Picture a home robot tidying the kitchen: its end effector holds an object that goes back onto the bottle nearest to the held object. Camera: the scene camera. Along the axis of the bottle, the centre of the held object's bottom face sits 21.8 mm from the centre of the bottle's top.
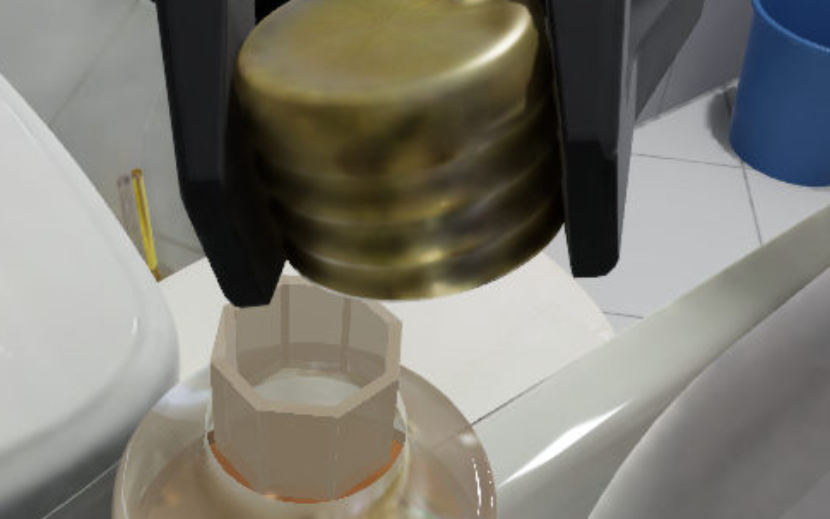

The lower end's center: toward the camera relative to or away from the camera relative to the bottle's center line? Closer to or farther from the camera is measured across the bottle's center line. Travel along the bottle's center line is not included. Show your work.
Lower end at [422, 206], bottle at [309, 341]
Gap along the axis ≈ 21.8 mm
Pushed straight on, it lands at [403, 368]
Its miss has a component of 20.0 px toward the camera
Scale that way ≈ 7.14 px/mm
Offset = 20.0 / 7.14 = 2.8 mm
=> Toward
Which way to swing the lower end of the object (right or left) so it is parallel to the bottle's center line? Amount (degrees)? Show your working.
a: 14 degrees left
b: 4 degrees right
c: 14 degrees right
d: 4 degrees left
Lower end at [422, 206]
10 mm back along its center line: [403, 109]
If it were straight, that would be at [433, 113]
The difference has a component of 30.4 px left
At about 11.99 px/mm, that's 30.4 / 11.99 = 2.5 mm
Its rear end leans asin(2.5 / 10) = 14° that way, so its lower end points right
=> a
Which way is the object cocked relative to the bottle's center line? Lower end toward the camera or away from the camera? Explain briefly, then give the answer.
If it were straight, the object would be seen about 51° from end-on
It's seen about 56° from end-on
Its rear end leans 56 - 51 = 5° away from the camera, so its lower end points toward the camera
=> Toward
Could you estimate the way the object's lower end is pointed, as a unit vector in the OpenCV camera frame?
[0.20, 0.79, 0.58]
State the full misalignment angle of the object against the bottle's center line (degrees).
15
